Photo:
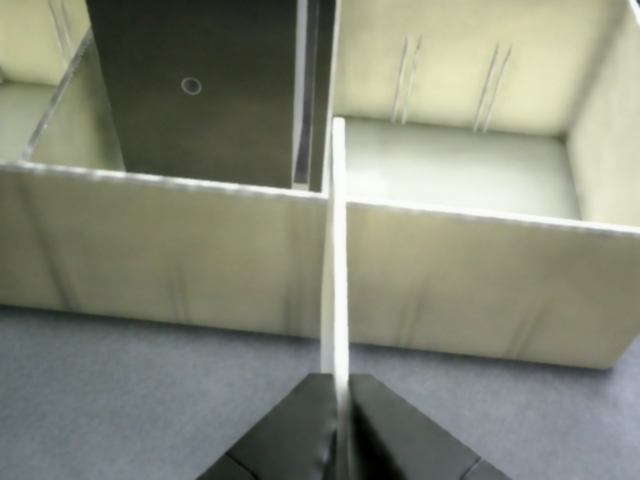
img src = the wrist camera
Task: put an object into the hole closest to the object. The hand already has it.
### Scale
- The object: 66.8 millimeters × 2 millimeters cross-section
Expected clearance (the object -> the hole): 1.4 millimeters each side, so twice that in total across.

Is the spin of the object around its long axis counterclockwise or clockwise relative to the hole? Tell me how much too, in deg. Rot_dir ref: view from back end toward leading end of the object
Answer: 0.9° counterclockwise
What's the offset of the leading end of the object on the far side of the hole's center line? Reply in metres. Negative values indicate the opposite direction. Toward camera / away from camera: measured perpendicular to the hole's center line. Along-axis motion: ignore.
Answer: -0.001
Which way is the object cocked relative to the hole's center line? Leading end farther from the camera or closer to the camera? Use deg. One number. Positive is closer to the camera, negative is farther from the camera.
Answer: +4.1
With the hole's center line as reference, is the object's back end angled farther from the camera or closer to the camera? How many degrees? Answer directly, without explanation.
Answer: 4.1° farther
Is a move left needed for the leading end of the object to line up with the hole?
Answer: Yes
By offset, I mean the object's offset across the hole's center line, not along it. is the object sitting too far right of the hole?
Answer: yes
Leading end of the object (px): (330, 220)
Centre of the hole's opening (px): (304, 96)
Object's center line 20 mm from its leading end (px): (330, 292)
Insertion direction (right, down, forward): [0.09, -0.76, 0.64]
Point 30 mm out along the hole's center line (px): (292, 171)
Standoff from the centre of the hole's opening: 0.046 m
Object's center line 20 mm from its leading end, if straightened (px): (323, 288)
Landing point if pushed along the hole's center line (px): (343, 98)
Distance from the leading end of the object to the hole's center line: 0.011 m
